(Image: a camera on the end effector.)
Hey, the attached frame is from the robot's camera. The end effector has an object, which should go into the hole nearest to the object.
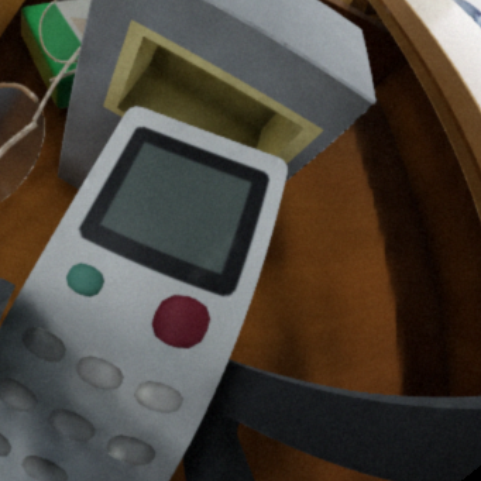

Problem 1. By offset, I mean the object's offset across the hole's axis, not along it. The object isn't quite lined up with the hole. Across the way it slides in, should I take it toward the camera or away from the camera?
toward

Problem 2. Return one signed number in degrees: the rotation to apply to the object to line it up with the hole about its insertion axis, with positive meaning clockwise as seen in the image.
13

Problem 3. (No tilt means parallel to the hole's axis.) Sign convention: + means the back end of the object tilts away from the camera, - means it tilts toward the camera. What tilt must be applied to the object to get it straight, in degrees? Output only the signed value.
-8

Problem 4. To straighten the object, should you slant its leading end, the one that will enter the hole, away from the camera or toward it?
away

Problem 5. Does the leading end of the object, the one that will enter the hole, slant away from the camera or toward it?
toward

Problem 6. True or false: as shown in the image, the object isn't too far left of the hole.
True

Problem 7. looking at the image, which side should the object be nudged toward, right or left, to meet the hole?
left

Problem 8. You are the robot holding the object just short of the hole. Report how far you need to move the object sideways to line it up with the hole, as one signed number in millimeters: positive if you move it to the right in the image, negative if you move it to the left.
-3.9 mm
